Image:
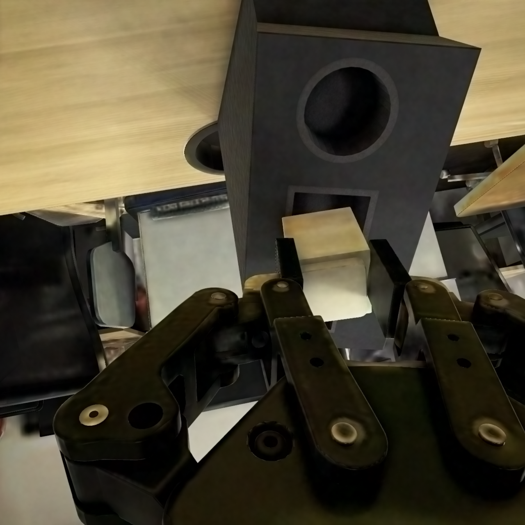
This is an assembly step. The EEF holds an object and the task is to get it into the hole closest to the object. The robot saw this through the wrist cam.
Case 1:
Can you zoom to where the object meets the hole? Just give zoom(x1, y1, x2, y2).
zoom(240, 130, 440, 330)
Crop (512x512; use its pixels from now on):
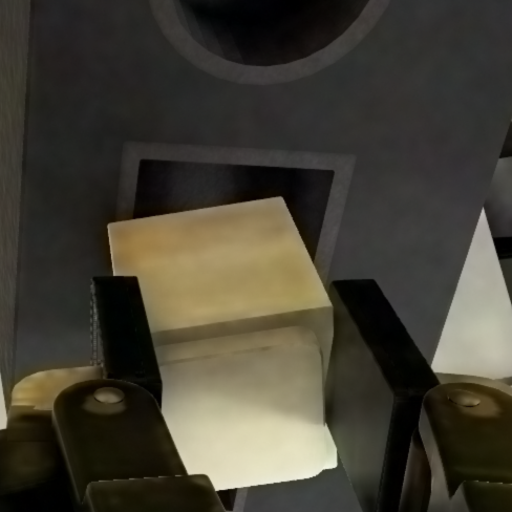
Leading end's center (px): (202,284)
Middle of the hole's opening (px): (222,250)
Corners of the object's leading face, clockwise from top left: (107,222), (282,195), (290,341), (129,365)
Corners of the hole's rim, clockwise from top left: (139,158), (335,170), (297,333), (120,324)
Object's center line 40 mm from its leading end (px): (236,411)
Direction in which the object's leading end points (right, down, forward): [-0.02, -0.54, 0.84]
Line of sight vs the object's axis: 31°
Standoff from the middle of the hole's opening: 10 mm
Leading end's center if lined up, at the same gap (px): (230,276)
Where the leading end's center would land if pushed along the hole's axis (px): (195,258)
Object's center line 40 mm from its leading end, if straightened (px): (232,416)

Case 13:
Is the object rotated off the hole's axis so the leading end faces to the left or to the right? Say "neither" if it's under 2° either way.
neither

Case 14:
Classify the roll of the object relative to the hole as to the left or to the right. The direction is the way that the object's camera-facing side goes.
Left

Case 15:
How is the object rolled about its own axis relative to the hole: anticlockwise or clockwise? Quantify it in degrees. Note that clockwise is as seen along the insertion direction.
Anticlockwise, 13°

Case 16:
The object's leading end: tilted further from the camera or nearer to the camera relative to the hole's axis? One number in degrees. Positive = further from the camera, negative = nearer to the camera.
1

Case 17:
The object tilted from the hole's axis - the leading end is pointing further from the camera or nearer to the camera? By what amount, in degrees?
Further, 1°

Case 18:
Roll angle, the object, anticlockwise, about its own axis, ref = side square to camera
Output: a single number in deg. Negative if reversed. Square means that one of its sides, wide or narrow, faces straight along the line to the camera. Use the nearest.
-8

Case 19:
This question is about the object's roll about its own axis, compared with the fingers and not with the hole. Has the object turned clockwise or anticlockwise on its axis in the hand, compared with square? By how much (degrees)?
Anticlockwise, 10°
